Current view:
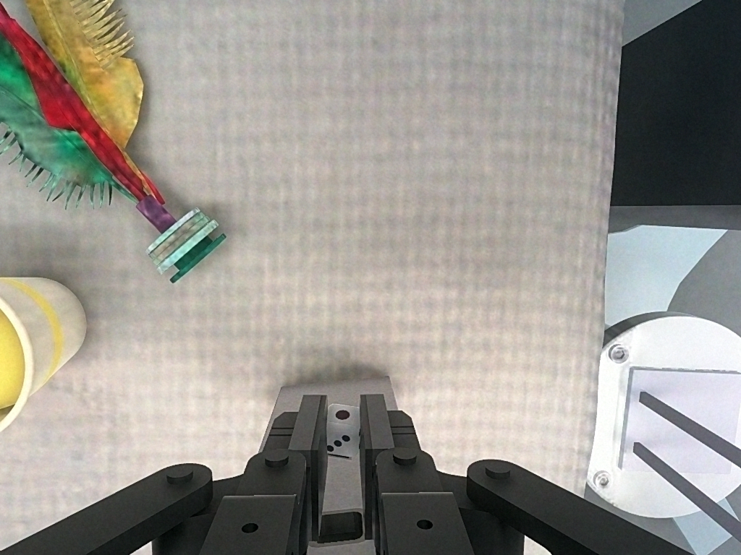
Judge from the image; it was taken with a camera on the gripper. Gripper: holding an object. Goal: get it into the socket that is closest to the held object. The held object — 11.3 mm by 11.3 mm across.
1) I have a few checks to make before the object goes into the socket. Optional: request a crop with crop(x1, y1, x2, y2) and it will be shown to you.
crop(290, 365, 480, 555)
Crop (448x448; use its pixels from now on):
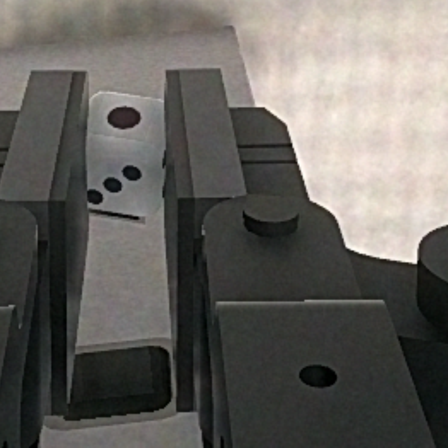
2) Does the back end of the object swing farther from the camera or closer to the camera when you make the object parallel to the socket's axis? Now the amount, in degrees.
Farther, 20°
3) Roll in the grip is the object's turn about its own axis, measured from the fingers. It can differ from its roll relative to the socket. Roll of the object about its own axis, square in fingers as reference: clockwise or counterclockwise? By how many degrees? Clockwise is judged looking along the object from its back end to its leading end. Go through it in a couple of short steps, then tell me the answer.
Across its leading end, its midline runs from (82, 181) to (166, 194)
Square in the fingers, that would run from (81, 188) to (167, 187)
So it's rolled about 14° clockwise
Final answer: Clockwise, 14°
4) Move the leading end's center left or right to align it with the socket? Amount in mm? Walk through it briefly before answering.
Leading end at (124, 187), socket at (113, 381)
Gap along the axis ≈ 25.7 mm
Pushed straight in, it lands at (143, 378)
Its miss has a component of 30.2 px right
Scale that way ≈ 7.89 px/mm
Offset = 30.2 / 7.89 = 3.8 mm
Final answer: Left, 3.8 mm
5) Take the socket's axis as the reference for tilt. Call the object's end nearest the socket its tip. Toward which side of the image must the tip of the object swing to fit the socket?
Right
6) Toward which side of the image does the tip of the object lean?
Left
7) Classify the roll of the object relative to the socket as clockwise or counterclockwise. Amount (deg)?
Clockwise, 15°
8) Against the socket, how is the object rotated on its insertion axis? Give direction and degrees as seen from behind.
Clockwise 15°
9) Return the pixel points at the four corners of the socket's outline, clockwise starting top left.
(59, 355), (169, 343), (173, 409), (52, 423)
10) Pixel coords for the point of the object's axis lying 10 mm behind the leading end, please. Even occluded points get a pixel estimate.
(124, 125)
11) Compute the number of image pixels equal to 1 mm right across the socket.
7.9
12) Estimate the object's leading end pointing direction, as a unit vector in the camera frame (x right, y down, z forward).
[-0.02, 0.89, 0.45]
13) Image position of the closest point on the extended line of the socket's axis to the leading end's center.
(93, 190)
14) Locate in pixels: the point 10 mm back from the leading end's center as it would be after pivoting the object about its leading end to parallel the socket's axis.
(116, 111)
